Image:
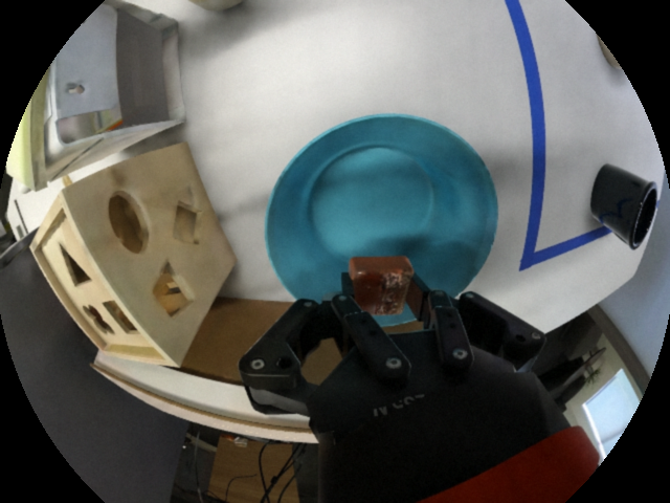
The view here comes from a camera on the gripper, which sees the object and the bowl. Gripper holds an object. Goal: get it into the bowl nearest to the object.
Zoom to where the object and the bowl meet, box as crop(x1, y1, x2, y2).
crop(150, 50, 540, 440)
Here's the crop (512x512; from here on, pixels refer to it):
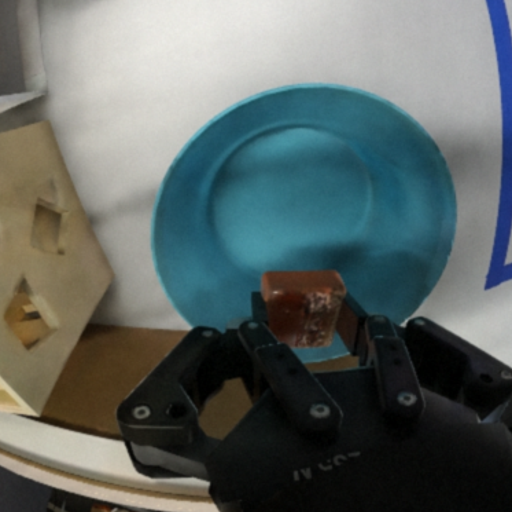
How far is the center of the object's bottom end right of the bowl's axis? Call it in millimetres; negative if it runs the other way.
-17.5
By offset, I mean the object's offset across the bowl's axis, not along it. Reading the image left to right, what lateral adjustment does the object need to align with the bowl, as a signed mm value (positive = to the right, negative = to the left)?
+17.5 mm
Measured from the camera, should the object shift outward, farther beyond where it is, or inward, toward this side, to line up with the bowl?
Inward
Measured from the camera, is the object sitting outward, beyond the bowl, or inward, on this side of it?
Outward
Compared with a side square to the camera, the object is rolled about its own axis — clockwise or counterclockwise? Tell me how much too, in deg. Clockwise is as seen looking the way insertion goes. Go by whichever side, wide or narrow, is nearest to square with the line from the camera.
Clockwise, 17°
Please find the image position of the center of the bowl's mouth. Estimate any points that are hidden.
[315, 256]
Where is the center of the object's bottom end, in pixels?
[296, 303]
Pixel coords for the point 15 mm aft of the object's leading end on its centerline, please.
[300, 320]
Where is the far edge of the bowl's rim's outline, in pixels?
[338, 356]
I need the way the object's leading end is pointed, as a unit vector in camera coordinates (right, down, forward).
[-0.01, -0.51, 0.86]
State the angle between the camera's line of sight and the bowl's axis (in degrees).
33°
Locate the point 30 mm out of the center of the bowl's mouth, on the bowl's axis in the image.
[327, 289]
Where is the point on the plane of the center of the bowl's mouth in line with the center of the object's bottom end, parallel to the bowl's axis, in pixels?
[295, 299]
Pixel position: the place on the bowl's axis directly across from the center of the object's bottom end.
[316, 259]
